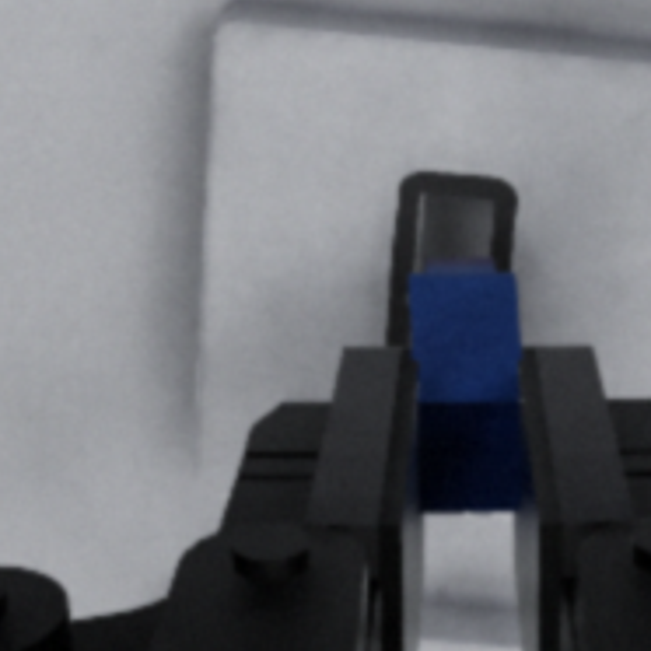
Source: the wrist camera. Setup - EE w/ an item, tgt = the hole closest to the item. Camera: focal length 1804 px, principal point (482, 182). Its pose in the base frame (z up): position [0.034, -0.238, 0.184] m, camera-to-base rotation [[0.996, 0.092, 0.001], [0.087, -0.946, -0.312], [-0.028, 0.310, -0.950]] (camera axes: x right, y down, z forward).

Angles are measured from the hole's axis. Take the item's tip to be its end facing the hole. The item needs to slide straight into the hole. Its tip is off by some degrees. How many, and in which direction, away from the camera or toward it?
4 degrees, away from the camera.
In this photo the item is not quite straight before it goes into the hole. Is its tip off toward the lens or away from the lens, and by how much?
Away from the lens, 4°
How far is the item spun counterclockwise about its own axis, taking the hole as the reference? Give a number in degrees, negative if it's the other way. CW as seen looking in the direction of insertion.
6
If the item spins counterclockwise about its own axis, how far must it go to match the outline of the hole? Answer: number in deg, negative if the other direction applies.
-6
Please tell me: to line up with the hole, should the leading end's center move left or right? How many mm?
left, 2 mm
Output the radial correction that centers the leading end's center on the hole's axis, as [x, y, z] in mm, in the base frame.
[-1.7, 2.6, 0.0]
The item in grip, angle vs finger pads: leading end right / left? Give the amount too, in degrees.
left, 1 degree
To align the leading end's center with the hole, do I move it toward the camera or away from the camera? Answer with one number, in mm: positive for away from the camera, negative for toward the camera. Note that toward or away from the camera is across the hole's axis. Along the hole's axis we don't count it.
-3
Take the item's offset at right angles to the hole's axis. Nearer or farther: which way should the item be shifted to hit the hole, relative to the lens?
Nearer
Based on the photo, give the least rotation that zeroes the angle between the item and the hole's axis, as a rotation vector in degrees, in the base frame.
[4, -3, 0]
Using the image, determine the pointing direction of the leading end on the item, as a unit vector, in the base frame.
[-0.06, -0.07, -1.00]
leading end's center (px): (461, 346)
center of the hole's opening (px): (449, 288)
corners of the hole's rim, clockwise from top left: (419, 192), (496, 199), (479, 381), (404, 374)
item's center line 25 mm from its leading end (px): (468, 447)
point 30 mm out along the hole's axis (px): (433, 418)
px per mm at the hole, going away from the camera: 9.3
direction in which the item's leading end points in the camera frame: [-0.04, -0.25, 0.97]
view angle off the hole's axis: 22 degrees
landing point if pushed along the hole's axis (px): (464, 313)
